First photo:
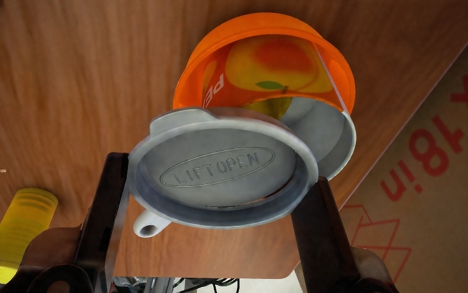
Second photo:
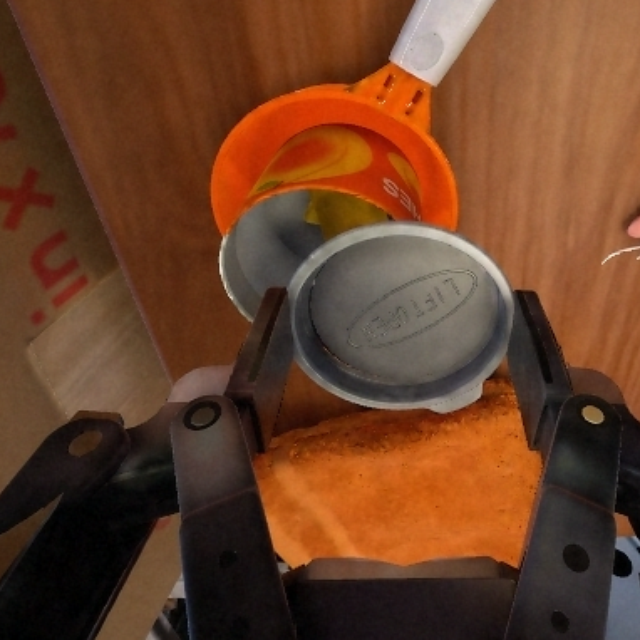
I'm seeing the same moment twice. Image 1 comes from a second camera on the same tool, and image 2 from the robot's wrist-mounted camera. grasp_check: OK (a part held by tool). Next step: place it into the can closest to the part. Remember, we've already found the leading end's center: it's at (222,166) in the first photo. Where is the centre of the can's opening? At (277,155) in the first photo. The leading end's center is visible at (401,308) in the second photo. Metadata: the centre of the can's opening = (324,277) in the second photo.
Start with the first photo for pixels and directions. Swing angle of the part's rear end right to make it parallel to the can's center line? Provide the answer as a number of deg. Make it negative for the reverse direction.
1

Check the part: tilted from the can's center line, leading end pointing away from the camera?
No

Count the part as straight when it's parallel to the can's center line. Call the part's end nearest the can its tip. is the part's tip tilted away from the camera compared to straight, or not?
no

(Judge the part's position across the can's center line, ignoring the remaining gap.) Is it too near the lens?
Yes

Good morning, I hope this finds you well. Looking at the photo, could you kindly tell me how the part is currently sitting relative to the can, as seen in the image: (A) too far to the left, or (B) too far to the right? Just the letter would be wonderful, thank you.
A

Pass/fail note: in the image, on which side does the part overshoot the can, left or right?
Left
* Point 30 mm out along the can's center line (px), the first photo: (290,219)
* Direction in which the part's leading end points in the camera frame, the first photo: [-0.04, -0.76, 0.65]
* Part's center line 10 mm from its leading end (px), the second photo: (401,329)
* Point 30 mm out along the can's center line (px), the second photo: (307,345)
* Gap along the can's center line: 11.5 mm
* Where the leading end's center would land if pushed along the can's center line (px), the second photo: (401,284)
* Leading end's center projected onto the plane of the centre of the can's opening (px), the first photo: (221,144)

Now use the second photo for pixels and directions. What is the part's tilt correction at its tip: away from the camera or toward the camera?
The tip needs 4° toward the camera.

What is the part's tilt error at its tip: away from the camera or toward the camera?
The tip is off by 4° away from the camera.
